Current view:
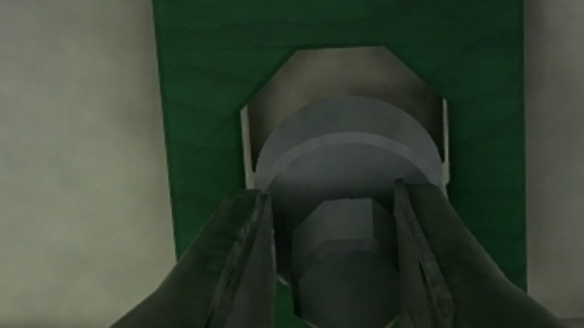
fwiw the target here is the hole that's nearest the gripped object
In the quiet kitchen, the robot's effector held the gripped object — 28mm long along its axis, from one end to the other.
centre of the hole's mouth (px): (345, 149)
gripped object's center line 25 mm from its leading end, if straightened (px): (348, 255)
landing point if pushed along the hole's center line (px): (349, 169)
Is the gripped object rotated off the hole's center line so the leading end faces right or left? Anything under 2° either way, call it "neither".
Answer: neither
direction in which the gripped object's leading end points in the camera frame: [-0.04, -0.37, 0.93]
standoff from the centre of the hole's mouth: 0.3 cm
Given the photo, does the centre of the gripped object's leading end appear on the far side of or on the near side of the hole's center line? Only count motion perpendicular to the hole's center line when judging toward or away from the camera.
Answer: far side
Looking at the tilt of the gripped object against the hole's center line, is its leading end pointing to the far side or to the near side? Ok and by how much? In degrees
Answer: near side, 7.6°
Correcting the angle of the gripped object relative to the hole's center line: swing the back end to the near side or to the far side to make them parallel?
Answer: near side
